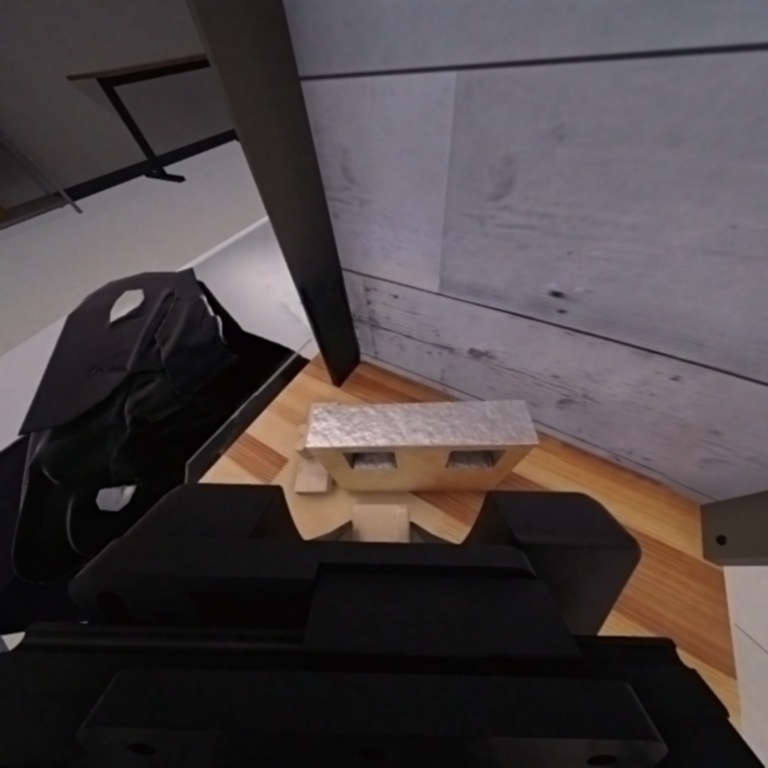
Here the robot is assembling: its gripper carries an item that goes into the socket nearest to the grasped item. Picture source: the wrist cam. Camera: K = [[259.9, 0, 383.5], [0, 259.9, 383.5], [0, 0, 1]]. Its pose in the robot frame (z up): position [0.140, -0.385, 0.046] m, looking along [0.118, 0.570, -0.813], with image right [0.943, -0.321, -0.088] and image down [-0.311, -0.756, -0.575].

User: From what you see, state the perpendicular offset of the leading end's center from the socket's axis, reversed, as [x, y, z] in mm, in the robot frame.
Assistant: [-7.5, 2.7, 0.6]
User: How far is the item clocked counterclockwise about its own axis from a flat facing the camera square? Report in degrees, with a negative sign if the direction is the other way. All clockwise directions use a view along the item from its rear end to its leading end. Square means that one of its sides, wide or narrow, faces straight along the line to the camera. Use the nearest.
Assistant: 5
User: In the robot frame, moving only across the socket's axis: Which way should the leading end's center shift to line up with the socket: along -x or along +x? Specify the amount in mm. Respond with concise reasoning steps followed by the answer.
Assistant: Move right ≈ -8.0 mm, along [0.93, -0.33, -0.12]
Move to the far side ≈ 0.3 mm, along [-0.11, 0.04, -0.99]
x: -8.0 × 0.93 + 0.3 × -0.11 = -7.5 mm
=> -x, 7.5 mm
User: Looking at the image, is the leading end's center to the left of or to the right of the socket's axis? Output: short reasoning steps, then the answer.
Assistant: Leading end at (383, 508), socket at (371, 461)
Gap along the axis ≈ 27.9 mm
Pushed straight in, it lands at (383, 461)
Its miss has a component of 12.5 px right
Scale that way ≈ 1.56 px/mm
Offset = 12.5 / 1.56 = 8.0 mm
=> right
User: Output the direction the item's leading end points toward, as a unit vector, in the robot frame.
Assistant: [0.34, 0.94, -0.01]
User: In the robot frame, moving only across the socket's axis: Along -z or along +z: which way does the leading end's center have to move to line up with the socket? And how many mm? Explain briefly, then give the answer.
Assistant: Move right ≈ -8.0 mm, along [0.93, -0.33, -0.12]
Move to the far side ≈ 0.3 mm, along [-0.11, 0.04, -0.99]
z: -8.0 × -0.12 + 0.3 × -0.99 = 0.7 mm
=> +z, 0.7 mm
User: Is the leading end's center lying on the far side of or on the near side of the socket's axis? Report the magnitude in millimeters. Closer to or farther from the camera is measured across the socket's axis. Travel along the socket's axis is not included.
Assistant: near side, 0.3 mm
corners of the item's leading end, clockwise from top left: (352, 503), (409, 503), (409, 513), (361, 513)
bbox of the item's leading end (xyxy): [352, 503, 409, 513]
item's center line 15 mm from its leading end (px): (382, 539)
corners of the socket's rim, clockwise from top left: (341, 452), (394, 451), (397, 468), (351, 469)
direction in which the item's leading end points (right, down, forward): [0.02, -0.81, 0.59]
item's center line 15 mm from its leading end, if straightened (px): (382, 539)
